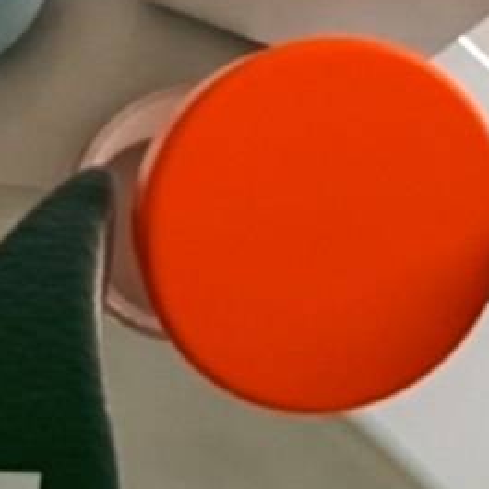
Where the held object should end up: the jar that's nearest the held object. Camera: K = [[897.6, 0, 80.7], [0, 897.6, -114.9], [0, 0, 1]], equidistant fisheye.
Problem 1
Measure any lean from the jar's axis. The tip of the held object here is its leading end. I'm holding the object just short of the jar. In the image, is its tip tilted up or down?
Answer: Up
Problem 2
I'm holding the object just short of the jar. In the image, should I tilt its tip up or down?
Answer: Down
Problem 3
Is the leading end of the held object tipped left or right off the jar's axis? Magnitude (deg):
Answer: 1° right
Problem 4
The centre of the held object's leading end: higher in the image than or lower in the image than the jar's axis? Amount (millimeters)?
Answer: 5 mm lower
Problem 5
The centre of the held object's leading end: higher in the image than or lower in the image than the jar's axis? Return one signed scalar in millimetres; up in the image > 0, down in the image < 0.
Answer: -5
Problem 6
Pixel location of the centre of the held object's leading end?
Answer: (306, 218)
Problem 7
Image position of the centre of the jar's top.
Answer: (203, 208)
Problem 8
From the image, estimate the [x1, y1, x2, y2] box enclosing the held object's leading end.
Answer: [131, 45, 465, 384]
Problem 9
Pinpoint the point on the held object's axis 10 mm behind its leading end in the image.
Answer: (323, 225)
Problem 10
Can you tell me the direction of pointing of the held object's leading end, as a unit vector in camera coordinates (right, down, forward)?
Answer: [-0.01, 0.26, 0.97]
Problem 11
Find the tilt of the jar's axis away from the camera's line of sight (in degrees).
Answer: 10
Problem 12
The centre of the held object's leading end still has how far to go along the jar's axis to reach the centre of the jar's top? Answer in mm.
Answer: Unclear when looking along the axis: about 29 to 48 mm. A look from the side would help.
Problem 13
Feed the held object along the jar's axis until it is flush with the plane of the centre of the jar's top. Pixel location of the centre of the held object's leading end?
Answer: (259, 234)
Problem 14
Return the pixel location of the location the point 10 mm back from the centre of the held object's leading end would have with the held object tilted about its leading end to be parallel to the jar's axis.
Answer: (324, 211)
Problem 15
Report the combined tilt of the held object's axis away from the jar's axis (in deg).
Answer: 11
